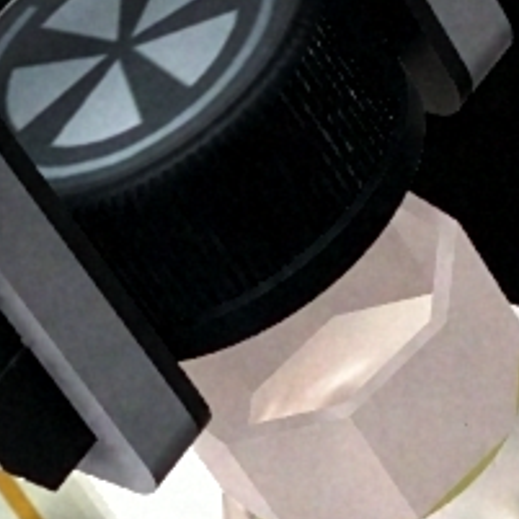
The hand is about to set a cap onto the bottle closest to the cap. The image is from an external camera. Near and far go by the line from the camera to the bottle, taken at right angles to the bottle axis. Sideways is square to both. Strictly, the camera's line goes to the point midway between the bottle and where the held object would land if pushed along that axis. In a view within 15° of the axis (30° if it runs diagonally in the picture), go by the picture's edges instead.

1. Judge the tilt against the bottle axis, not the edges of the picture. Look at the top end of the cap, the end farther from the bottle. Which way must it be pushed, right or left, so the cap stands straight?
Right
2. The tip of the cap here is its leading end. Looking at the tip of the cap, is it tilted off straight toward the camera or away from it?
Toward
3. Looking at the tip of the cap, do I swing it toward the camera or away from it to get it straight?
Away
